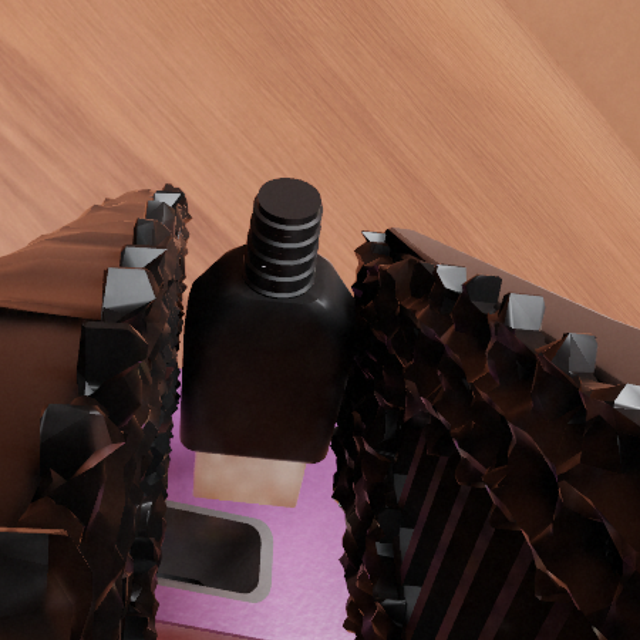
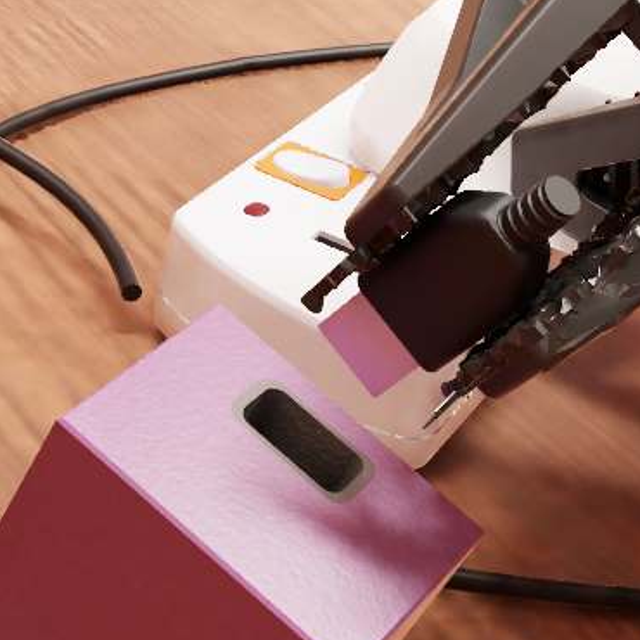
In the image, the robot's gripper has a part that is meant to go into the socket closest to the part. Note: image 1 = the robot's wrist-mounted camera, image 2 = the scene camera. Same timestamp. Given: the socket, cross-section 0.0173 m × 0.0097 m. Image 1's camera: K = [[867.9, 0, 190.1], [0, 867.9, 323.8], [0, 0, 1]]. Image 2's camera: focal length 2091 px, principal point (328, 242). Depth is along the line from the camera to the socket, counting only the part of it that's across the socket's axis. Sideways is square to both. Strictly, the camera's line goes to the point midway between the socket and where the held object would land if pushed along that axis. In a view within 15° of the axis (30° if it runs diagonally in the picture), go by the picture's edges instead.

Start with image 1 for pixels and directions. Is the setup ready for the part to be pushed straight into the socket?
Not yet. Swing the part's rear end 13° right and 8° down in the image, pivoting on its leading end. Move the part 1 mm down in the image. Then slide it straight in.
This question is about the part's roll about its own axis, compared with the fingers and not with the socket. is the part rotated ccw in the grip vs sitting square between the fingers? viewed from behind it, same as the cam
no
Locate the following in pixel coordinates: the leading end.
(245, 485)
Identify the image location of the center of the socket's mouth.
(198, 548)
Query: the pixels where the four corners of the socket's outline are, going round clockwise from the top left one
(140, 501), (262, 526), (258, 596), (130, 571)
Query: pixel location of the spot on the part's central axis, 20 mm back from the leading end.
(261, 379)
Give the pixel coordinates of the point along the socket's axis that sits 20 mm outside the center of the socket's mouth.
(246, 491)
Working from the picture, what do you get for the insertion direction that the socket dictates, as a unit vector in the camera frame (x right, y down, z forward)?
[-0.27, 0.53, 0.80]
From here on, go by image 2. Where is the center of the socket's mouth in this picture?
(303, 439)
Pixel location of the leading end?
(355, 354)
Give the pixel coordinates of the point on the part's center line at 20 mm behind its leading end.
(444, 285)
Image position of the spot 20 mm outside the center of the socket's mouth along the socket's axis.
(369, 342)
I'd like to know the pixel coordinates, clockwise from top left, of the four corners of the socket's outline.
(236, 413), (274, 383), (369, 465), (334, 498)
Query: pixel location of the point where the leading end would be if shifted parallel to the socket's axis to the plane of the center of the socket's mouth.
(296, 443)
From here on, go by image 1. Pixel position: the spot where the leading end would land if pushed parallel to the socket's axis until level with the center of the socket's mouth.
(201, 537)
